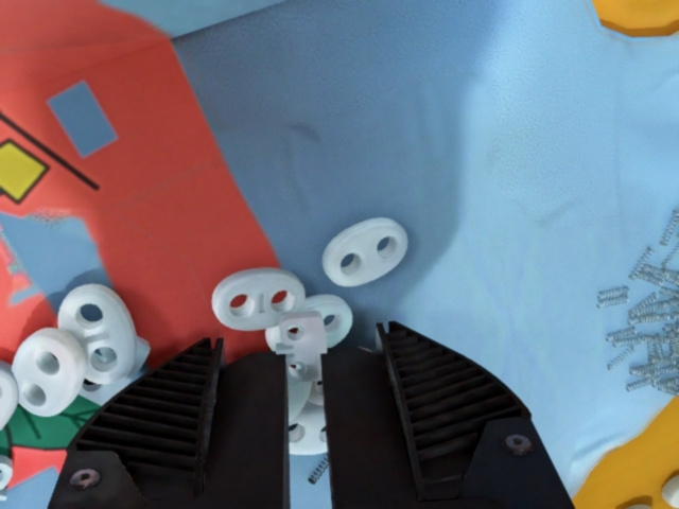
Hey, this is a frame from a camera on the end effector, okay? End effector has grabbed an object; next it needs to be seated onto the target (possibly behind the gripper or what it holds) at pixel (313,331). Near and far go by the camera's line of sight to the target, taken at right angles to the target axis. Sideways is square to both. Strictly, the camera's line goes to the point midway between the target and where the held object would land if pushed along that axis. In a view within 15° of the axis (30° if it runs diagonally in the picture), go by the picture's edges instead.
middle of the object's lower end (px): [301, 343]
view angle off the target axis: 35 degrees
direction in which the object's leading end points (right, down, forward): [-0.07, -0.42, 0.91]
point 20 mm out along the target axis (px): [343, 370]
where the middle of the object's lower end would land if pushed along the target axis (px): [294, 335]

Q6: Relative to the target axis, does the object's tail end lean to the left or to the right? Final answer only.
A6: left
